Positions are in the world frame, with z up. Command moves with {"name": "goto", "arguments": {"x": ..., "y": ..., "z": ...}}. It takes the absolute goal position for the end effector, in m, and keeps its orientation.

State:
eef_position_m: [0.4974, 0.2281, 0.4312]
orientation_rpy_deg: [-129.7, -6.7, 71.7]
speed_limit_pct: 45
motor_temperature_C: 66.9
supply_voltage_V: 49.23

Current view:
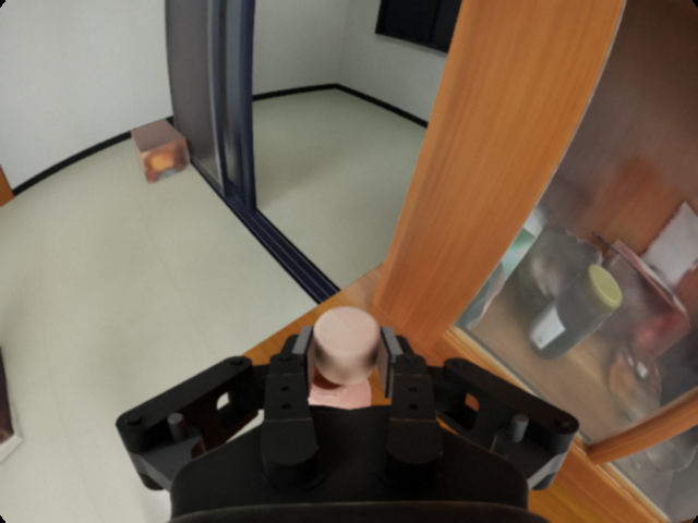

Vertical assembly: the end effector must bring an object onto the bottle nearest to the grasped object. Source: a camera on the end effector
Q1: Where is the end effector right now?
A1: [0.4974, 0.2281, 0.4312]
